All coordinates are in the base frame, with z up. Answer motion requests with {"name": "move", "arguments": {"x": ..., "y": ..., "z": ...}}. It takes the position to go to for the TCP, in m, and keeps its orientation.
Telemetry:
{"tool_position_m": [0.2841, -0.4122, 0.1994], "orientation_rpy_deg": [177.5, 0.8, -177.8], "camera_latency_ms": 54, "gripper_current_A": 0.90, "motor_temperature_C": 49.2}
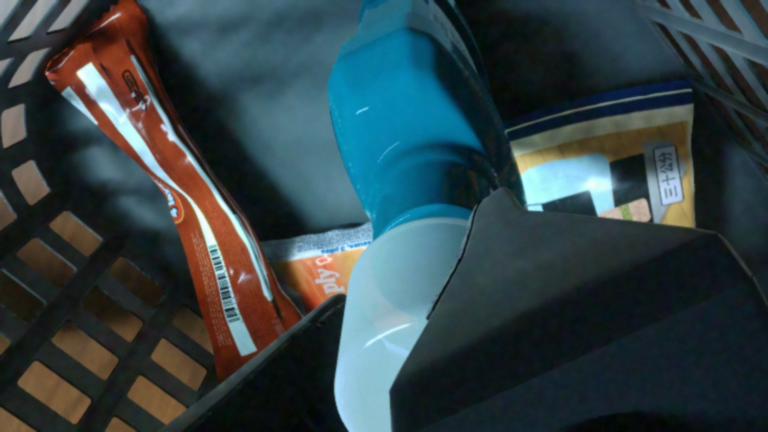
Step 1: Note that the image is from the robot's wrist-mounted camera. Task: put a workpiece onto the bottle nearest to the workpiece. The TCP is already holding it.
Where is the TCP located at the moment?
[0.2841, -0.4122, 0.1994]

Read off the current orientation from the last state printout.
[177.5, 0.8, -177.8]

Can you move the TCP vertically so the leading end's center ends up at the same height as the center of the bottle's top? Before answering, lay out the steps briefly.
Now at [0.2841, -0.4122, 0.1994]
Move by [0.0000, 0.0000, -0.0050]
x: 0.2841 + 0.0000 = 0.2841
y: -0.4122 + 0.0000 = -0.4122
z: 0.1994 - 0.0050 = 0.1944
Answer: {"name": "move", "arguments": {"x": 0.2841, "y": -0.4122, "z": 0.1944}}
